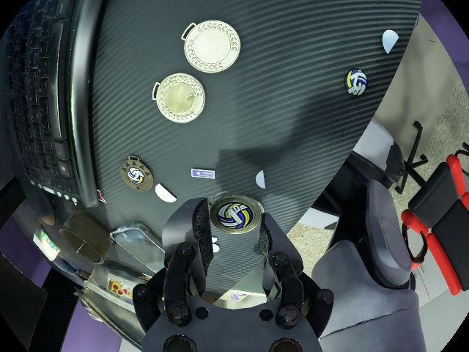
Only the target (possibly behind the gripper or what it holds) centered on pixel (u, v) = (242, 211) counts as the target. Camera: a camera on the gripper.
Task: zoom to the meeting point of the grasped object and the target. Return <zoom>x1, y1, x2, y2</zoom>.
<zoom>140, 120, 290, 270</zoom>
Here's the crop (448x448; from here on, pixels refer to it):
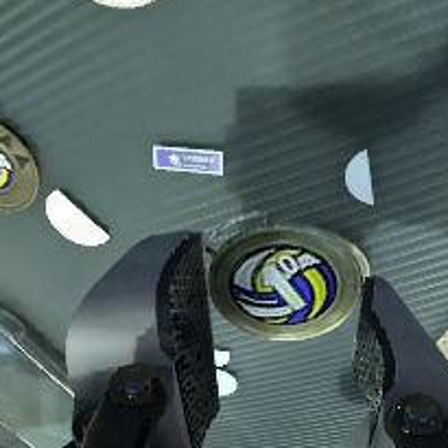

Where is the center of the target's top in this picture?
(305, 274)

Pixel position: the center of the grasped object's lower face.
(280, 278)

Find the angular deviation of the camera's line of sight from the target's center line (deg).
46°

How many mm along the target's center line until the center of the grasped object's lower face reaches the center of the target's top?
30.4 mm

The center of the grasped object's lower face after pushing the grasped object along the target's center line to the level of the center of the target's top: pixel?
(285, 203)

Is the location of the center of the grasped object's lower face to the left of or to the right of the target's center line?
left

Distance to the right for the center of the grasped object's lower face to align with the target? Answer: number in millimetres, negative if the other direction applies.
7.2

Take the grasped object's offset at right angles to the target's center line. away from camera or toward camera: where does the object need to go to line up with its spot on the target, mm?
away from camera, 29.5 mm

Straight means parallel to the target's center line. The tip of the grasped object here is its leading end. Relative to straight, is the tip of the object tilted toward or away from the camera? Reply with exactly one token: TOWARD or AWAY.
AWAY

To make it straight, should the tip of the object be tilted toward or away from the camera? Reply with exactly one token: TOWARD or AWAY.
TOWARD
